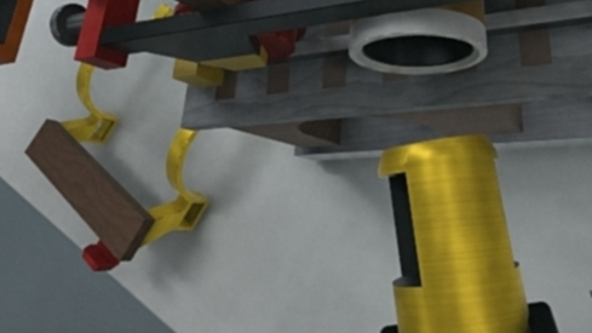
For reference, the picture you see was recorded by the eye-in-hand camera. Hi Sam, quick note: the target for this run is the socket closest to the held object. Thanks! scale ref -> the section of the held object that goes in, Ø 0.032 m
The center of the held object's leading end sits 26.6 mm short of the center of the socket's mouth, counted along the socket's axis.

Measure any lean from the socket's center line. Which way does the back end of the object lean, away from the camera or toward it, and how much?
Away from the camera, 4 degrees.
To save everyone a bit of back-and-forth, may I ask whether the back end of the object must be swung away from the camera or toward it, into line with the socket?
Toward
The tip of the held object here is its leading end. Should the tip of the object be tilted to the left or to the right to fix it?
The tip should be tilted to the right.
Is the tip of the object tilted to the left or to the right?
The tip is tilted to the left.
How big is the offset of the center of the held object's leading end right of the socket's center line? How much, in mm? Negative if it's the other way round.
4.2
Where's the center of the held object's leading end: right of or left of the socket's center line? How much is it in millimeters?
Right, 4.2 mm
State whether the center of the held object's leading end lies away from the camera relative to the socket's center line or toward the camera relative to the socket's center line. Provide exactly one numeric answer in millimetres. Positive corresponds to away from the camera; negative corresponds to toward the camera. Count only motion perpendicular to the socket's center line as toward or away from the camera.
-5.4
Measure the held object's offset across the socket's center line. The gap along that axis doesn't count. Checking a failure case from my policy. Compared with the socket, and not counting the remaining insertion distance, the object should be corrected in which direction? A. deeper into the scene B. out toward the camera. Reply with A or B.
A
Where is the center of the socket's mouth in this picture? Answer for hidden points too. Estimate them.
(417,54)
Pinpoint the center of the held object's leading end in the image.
(434,143)
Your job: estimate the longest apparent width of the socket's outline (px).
118 px
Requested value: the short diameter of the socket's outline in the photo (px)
35 px
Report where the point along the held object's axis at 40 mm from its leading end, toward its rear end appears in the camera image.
(461,310)
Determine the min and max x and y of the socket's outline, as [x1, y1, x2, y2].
[358, 35, 476, 70]
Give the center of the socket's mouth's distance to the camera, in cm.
16.8 cm
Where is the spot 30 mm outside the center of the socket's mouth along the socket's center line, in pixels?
(419,159)
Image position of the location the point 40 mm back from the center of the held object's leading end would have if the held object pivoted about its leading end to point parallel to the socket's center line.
(439,314)
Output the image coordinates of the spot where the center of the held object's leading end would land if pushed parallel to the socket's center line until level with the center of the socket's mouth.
(431,48)
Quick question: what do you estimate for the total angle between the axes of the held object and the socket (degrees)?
9°
